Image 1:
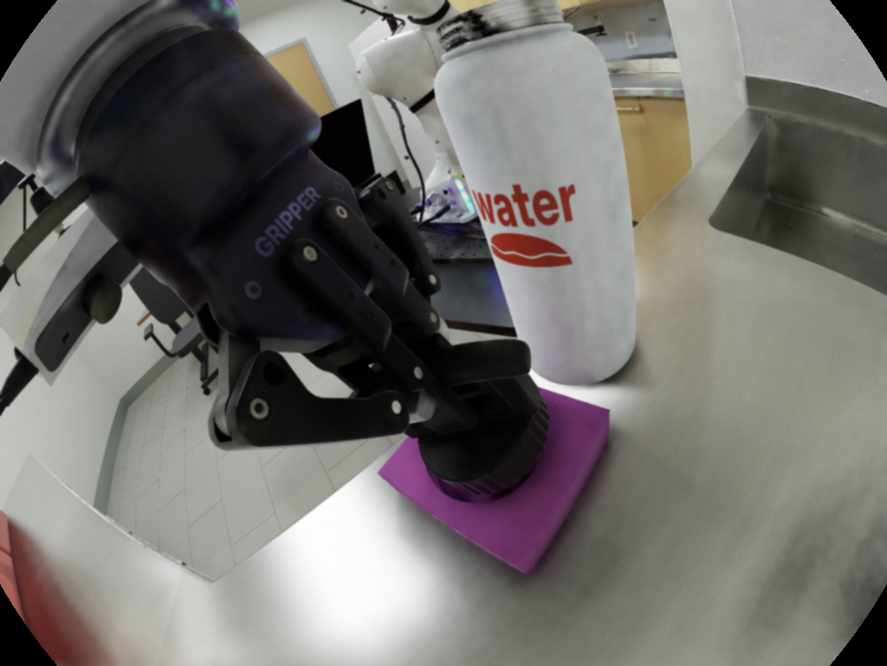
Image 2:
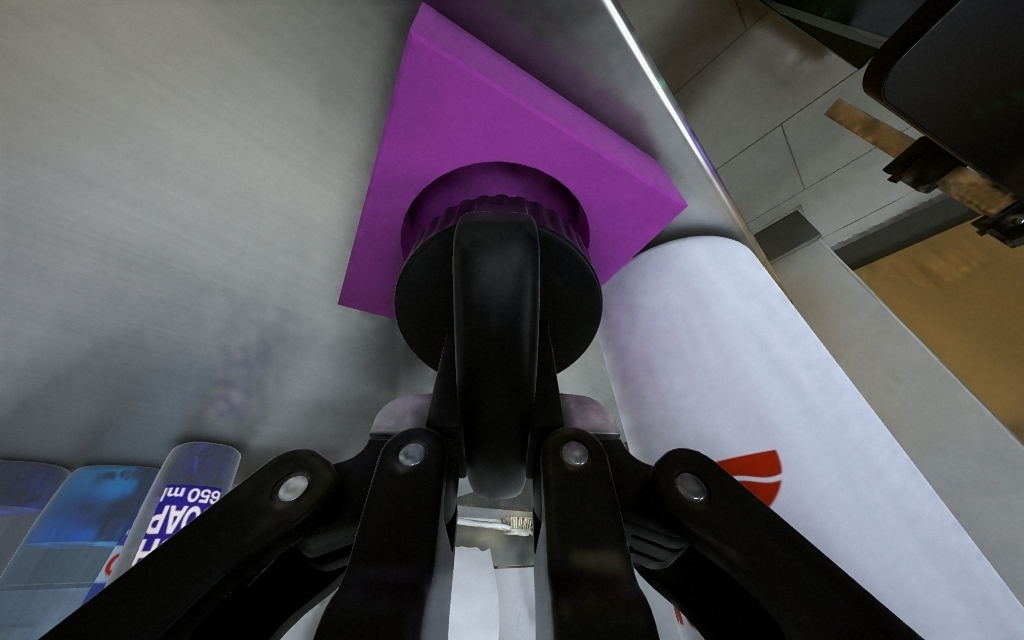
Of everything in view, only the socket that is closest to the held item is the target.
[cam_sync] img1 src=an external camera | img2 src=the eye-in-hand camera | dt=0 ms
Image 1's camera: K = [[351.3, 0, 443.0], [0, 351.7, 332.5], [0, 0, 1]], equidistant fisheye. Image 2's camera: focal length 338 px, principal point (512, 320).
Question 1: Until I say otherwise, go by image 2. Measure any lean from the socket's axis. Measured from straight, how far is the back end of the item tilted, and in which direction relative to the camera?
15.3°, toward the camera
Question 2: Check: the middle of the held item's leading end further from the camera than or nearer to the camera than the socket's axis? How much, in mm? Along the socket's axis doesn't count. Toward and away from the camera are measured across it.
further, 8.2 mm
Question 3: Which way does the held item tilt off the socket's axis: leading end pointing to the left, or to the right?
right
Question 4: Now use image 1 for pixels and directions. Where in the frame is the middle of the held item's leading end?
(491, 435)
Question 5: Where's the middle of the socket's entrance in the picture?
(481, 445)
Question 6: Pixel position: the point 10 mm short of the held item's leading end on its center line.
(482, 427)
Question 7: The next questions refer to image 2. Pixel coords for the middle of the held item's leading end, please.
(500, 286)
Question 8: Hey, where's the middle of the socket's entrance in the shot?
(496, 252)
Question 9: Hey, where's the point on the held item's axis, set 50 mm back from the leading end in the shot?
(497, 386)
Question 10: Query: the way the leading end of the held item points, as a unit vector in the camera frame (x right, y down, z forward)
[-0.01, -0.60, 0.80]
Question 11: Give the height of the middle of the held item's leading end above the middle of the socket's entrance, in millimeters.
10.0 mm
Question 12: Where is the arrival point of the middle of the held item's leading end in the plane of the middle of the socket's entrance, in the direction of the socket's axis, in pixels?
(499, 268)
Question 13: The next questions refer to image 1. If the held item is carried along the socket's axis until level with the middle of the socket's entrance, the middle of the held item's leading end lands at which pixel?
(495, 443)
